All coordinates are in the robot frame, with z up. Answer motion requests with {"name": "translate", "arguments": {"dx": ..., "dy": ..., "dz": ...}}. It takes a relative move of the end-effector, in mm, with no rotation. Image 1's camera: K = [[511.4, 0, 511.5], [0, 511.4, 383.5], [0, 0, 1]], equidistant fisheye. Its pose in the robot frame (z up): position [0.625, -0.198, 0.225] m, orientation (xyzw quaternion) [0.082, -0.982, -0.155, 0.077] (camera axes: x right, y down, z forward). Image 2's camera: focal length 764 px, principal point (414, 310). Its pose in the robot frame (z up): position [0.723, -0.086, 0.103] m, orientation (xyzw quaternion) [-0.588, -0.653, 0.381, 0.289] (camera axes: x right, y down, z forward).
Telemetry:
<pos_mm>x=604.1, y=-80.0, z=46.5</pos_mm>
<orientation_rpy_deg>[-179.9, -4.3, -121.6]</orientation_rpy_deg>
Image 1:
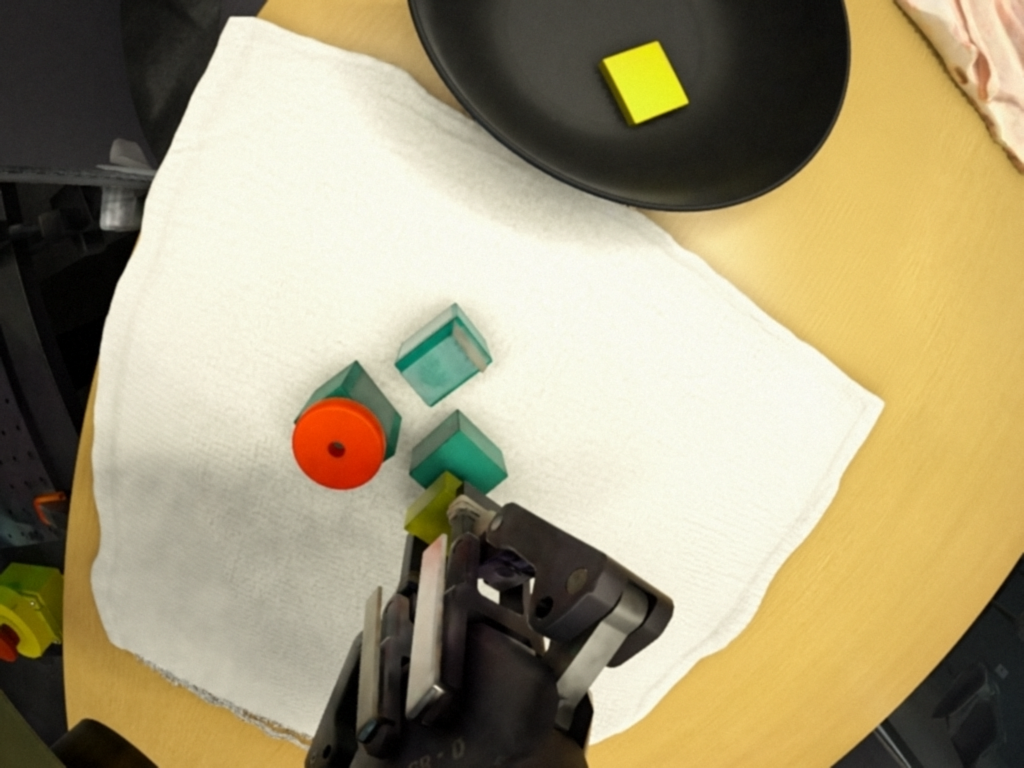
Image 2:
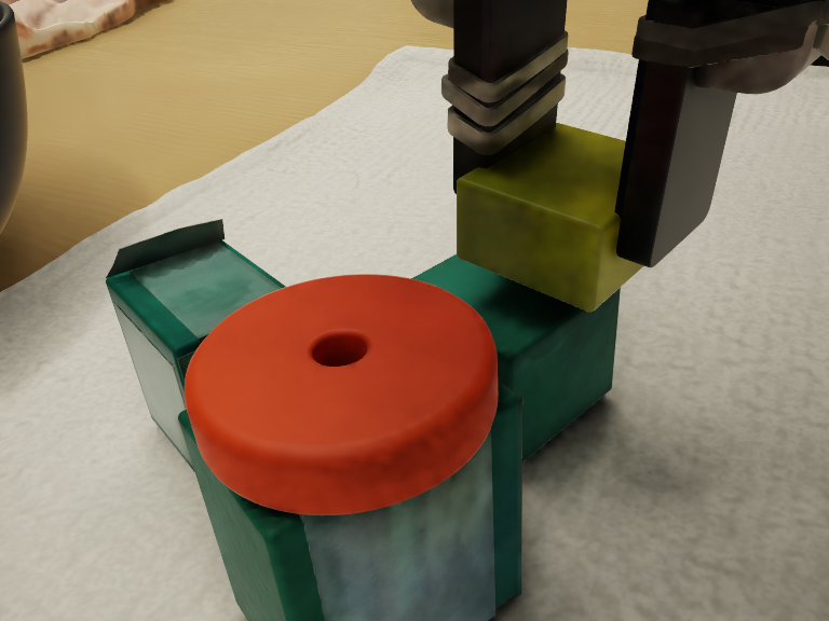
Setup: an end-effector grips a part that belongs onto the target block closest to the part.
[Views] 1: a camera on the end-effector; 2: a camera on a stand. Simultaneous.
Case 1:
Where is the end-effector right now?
x=604.1, y=-80.0, z=46.5
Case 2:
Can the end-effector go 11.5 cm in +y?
{"name": "translate", "arguments": {"dx": 0.0, "dy": 115.0, "dz": 0.0}}
